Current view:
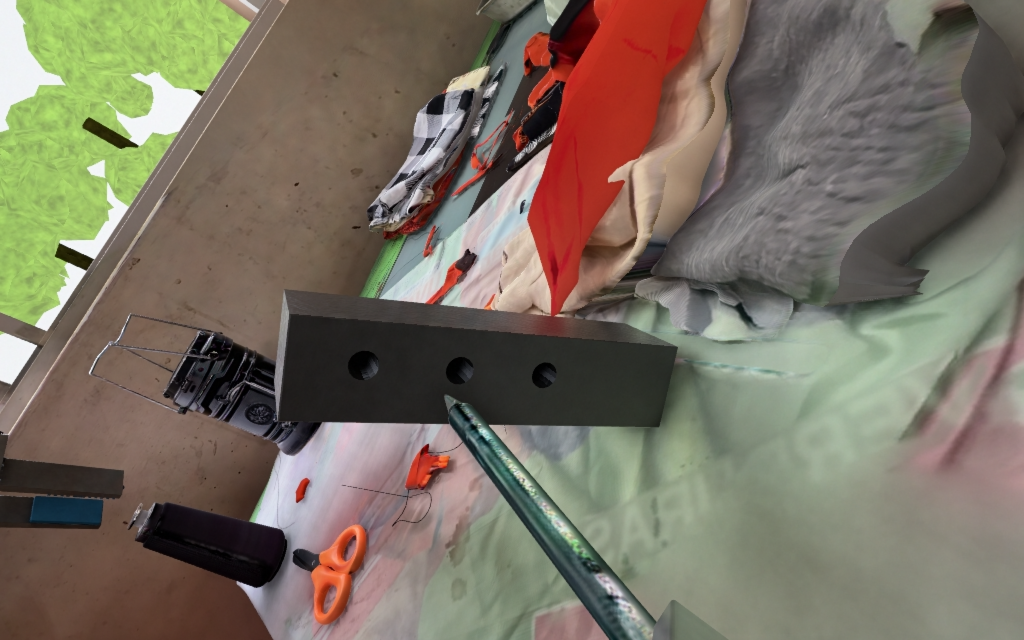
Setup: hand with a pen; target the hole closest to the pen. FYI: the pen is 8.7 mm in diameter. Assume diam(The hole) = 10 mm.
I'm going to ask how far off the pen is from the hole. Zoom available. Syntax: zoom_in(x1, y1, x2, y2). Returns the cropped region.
zoom_in(350, 330, 510, 490)
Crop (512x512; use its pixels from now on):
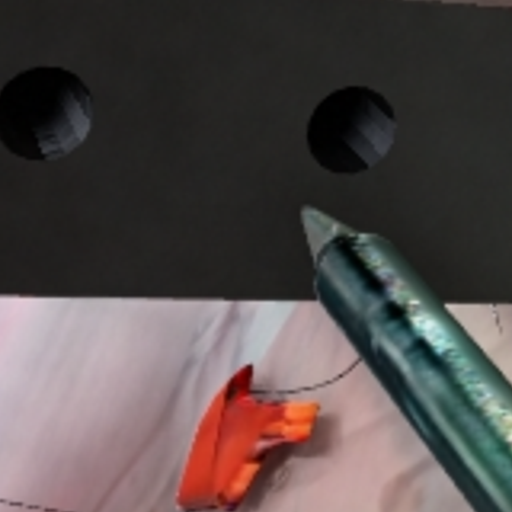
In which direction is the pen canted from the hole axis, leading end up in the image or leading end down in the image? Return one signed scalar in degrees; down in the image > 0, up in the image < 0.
-5.7
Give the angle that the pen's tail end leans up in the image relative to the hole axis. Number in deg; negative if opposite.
-5.7
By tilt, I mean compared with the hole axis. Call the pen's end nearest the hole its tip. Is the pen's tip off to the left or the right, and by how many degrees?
The left, 3.7°
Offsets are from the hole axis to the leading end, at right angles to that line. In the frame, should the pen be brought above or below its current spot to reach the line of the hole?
Above
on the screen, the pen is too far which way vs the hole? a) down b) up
a
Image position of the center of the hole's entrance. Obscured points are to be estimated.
[351, 130]
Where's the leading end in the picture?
[303, 207]
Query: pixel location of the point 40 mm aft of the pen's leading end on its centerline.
[468, 413]
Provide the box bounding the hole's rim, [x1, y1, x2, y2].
[307, 86, 394, 174]
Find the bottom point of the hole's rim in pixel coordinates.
[352, 174]
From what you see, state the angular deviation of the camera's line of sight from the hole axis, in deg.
25.8 degrees
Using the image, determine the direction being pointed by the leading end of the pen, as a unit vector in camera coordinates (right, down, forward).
[-0.44, -0.33, 0.84]
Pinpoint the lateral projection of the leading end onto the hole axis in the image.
[392, 173]
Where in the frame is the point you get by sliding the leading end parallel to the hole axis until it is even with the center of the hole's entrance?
[267, 162]
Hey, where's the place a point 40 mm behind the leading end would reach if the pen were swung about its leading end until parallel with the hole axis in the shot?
[439, 377]
